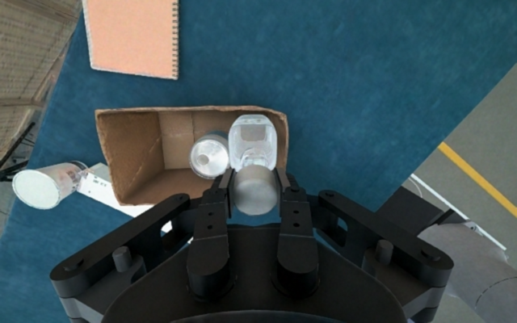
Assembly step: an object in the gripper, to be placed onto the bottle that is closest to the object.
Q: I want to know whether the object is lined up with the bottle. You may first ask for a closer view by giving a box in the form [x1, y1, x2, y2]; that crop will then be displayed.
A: [210, 110, 310, 210]
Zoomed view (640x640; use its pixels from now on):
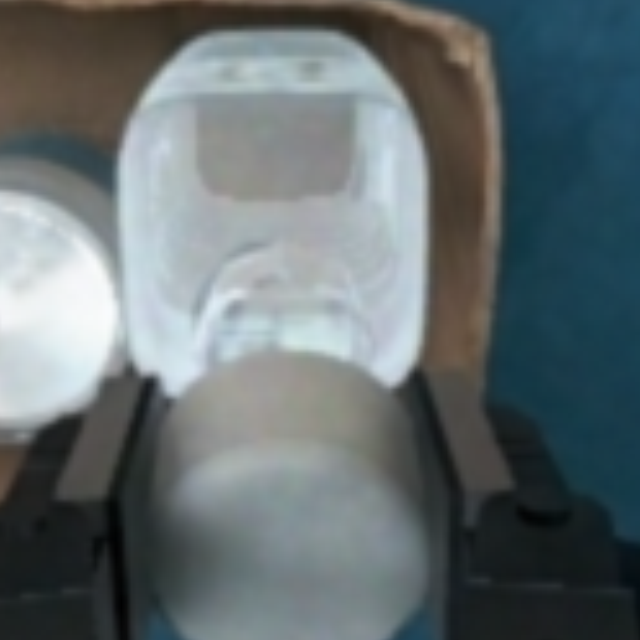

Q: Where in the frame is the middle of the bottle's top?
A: (285, 358)

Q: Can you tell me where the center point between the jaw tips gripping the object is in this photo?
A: (286, 464)

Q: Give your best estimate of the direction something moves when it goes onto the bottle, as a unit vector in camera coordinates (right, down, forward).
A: [-0.02, -0.31, 0.95]

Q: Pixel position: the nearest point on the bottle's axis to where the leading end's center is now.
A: (287, 446)

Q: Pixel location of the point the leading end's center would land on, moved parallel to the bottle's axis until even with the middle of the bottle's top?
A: (285, 374)

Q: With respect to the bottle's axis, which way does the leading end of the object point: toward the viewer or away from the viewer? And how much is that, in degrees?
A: 9.5 deg toward

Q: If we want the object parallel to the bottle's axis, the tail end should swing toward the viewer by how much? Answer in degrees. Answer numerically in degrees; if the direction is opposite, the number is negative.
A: 9.5

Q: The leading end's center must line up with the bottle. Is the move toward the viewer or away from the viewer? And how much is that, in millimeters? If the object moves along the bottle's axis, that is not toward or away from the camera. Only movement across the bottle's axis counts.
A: 2 mm toward

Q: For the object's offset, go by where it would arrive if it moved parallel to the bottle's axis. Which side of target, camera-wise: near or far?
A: Far.
